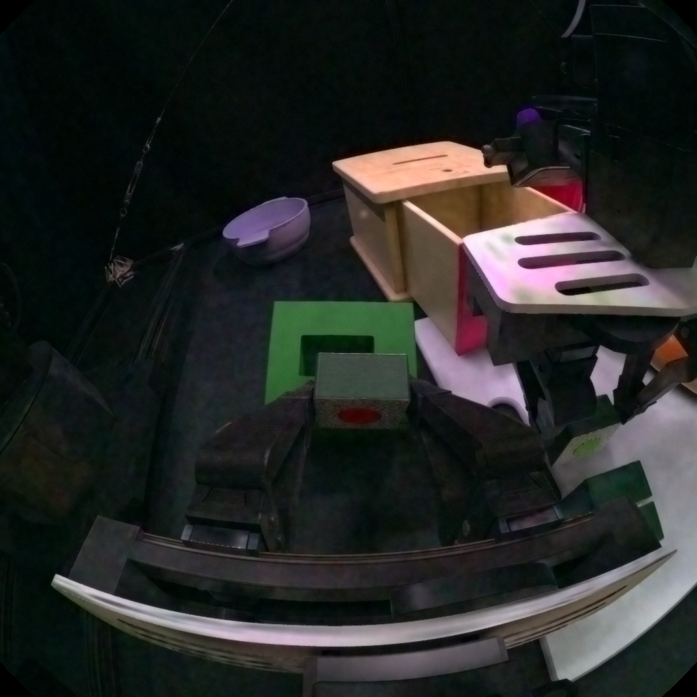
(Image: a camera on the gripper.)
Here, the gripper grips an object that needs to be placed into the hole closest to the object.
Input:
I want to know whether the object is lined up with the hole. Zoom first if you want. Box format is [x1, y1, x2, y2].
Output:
[200, 250, 480, 530]
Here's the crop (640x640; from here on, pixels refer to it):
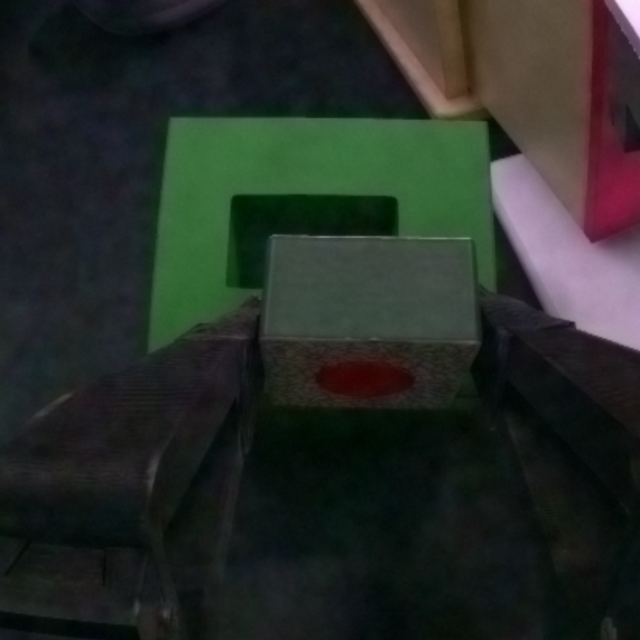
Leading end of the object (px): [361, 361]
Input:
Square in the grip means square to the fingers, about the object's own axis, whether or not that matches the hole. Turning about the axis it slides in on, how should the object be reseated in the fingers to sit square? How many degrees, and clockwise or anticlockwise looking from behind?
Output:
2.3 degrees anticlockwise
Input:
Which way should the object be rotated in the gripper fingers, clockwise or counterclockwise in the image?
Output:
Counterclockwise
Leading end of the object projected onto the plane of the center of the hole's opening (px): [360, 362]
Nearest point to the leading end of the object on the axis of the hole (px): [312, 237]
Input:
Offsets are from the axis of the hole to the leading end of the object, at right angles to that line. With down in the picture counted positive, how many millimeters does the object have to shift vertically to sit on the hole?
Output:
-27 mm
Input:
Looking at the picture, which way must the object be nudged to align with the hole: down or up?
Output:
Up
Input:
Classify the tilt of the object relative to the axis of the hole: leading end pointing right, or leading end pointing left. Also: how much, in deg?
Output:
Left, 0.4°
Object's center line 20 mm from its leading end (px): [364, 324]
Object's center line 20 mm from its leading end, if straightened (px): [363, 346]
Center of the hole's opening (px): [313, 241]
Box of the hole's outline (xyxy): [225, 193, 398, 292]
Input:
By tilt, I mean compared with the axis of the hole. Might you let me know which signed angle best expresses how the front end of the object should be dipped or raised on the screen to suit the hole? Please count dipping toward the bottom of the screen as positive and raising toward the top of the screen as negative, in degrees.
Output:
-12.3°
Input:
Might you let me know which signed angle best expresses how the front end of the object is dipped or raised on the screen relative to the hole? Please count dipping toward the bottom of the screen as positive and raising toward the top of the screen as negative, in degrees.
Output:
+12.3°
